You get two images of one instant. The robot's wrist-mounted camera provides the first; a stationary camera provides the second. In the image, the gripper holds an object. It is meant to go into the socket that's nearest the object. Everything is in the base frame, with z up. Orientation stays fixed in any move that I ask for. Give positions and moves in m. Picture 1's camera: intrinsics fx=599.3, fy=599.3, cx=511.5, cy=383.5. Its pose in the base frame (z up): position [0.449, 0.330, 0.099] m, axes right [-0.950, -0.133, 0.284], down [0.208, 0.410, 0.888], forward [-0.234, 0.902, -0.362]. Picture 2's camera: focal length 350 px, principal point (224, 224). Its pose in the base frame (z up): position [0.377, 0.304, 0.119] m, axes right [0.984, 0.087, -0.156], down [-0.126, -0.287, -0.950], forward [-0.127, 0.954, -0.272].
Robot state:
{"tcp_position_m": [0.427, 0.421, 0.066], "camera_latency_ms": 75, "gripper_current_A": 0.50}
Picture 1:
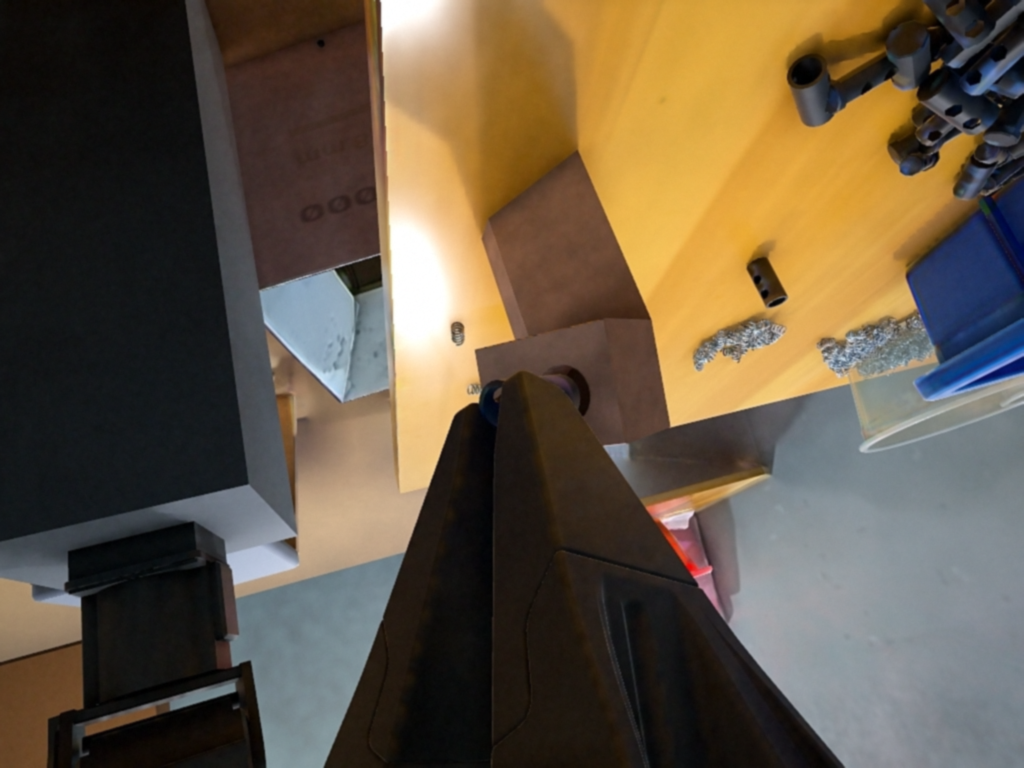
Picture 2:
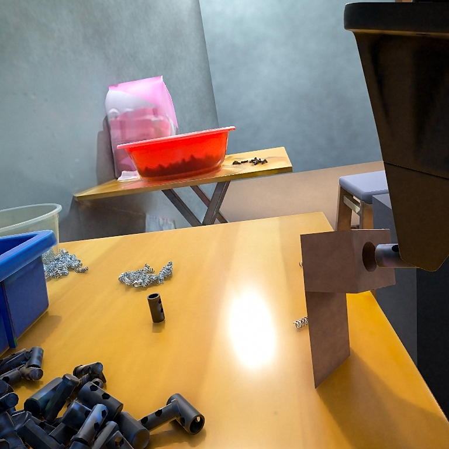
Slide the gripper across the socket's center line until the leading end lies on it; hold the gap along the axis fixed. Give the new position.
[0.429, 0.423, 0.065]
